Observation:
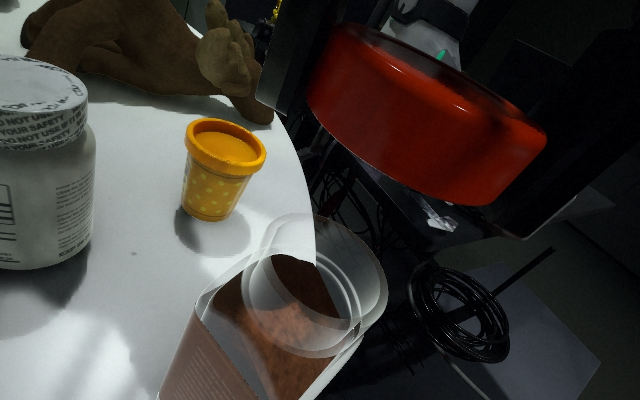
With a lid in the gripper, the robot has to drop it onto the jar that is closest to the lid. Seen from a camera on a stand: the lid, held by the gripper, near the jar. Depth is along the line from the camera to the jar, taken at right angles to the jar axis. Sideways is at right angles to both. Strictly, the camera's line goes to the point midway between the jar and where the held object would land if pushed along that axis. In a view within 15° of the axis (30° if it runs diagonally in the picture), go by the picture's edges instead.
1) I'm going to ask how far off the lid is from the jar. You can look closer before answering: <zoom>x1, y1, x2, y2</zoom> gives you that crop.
<zoom>180, 20, 550, 390</zoom>
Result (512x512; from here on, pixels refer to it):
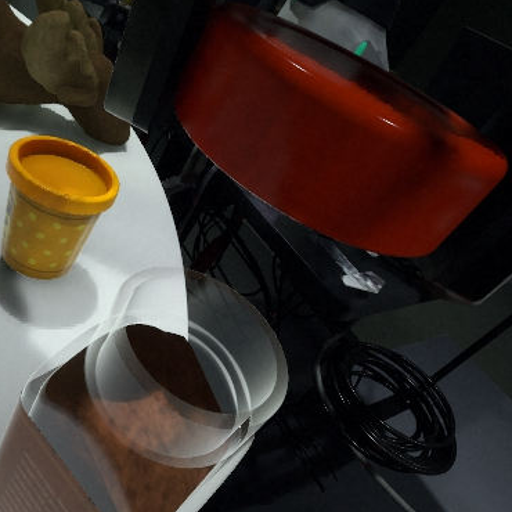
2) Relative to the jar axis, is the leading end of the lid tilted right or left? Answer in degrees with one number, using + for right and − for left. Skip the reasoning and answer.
+2.3
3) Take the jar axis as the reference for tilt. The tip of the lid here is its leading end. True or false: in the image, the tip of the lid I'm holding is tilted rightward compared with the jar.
True
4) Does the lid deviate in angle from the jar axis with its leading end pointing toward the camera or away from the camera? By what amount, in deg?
Away, 2.2°
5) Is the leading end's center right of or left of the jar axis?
Left
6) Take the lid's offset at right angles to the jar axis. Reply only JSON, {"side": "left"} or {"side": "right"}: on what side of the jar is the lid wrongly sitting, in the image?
{"side": "left"}
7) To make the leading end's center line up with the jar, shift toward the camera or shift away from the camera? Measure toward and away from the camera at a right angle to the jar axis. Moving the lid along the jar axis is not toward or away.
Toward
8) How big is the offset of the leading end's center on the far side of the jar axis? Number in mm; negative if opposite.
+3.0
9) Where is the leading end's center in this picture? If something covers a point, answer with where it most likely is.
(307, 159)
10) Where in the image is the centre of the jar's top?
(204, 334)
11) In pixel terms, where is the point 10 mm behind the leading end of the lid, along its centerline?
(345, 99)
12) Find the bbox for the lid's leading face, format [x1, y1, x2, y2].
[174, 86, 435, 259]
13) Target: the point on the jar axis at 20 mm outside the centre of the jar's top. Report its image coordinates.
(258, 262)
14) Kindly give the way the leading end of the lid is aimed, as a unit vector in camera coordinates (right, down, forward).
[-0.39, 0.73, 0.56]
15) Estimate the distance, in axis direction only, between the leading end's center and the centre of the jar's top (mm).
38.2 mm
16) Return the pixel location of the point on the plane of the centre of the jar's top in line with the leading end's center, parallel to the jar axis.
(197, 316)
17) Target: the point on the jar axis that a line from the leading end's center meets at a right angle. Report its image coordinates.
(322, 175)
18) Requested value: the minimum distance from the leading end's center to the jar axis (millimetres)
4.4 mm
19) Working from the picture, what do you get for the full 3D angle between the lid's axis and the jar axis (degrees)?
3.2°
